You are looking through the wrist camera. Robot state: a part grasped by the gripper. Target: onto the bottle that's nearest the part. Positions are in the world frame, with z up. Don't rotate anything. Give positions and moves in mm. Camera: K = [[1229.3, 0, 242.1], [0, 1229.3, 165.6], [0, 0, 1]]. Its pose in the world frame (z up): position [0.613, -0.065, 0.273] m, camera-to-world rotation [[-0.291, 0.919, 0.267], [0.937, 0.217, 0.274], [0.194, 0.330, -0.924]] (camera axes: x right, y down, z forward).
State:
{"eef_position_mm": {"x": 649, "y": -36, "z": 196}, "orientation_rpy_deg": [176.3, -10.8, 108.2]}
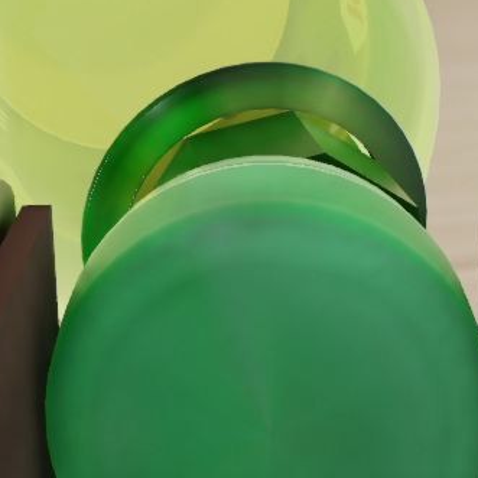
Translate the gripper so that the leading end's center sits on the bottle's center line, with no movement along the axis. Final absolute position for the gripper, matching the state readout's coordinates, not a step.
{"x": 648, "y": -32, "z": 196}
